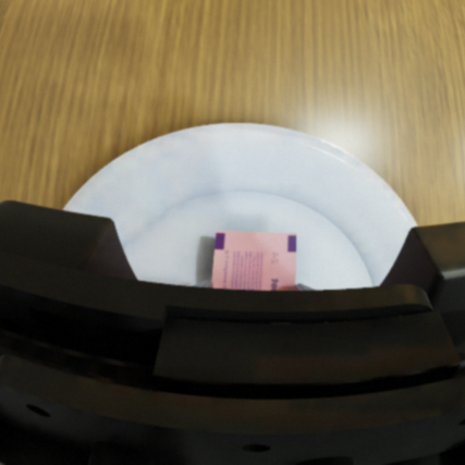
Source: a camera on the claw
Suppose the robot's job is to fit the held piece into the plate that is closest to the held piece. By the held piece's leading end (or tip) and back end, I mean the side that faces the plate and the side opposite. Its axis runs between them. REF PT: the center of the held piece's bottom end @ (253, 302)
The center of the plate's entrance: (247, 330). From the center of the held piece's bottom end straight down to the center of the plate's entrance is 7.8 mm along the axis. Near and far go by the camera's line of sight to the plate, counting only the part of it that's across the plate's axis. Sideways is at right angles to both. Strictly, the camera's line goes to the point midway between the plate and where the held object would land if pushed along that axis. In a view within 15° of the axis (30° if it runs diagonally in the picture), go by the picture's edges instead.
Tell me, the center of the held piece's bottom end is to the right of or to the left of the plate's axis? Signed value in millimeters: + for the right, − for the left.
8.7

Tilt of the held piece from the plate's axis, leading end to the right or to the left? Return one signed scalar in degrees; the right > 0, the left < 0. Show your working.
Leading end at (253, 302)
10 mm back along its center line: (253, 307)
If it were straight, that would be at (257, 307)
The difference has a component of 3.4 px to the left
At about 2.58 px/mm, that's 3.4 / 2.58 = 1.3 mm
Its back end leans asin(1.3 / 10) = 7° that way, so its leading end points to the right
Answer: 7

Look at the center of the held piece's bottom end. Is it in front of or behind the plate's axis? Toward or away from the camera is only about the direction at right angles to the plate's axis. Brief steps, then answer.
Leading end at (253, 302), plate at (247, 330)
Gap along the axis ≈ 7.8 mm
Pushed straight in, it lands at (250, 299)
Its miss has a component of 25.9 px toward the viewer
Scale that way ≈ 2.17 px/mm
Offset = 25.9 / 2.17 = 11.9 mm
Answer: in front
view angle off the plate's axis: 18°
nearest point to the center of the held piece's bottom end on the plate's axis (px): (250, 335)
